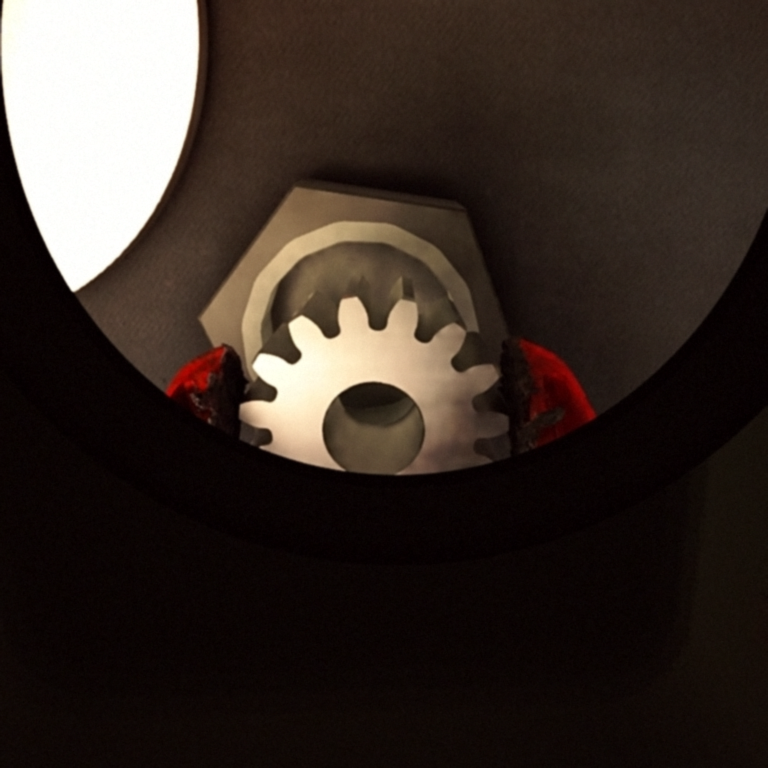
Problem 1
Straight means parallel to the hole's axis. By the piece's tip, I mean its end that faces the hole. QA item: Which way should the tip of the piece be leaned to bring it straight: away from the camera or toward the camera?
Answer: The tip should be leaned 4° toward the camera.
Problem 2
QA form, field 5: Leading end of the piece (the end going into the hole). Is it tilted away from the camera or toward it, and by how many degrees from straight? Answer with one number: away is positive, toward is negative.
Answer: 4°
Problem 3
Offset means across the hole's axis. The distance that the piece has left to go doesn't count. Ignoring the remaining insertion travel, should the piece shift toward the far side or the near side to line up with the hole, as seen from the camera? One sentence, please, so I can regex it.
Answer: It should shift toward the near side.
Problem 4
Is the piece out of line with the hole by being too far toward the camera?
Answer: No
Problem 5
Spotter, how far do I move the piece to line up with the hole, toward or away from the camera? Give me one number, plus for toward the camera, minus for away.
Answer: +2.3 mm
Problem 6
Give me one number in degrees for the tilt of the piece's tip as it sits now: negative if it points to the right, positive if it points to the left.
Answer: -2°
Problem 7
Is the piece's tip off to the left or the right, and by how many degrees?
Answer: The right, 2°
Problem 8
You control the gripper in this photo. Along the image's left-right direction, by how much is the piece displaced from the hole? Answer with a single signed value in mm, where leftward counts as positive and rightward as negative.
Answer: -3.8 mm
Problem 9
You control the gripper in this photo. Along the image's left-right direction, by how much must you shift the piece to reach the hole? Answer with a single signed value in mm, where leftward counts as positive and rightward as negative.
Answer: +3.8 mm
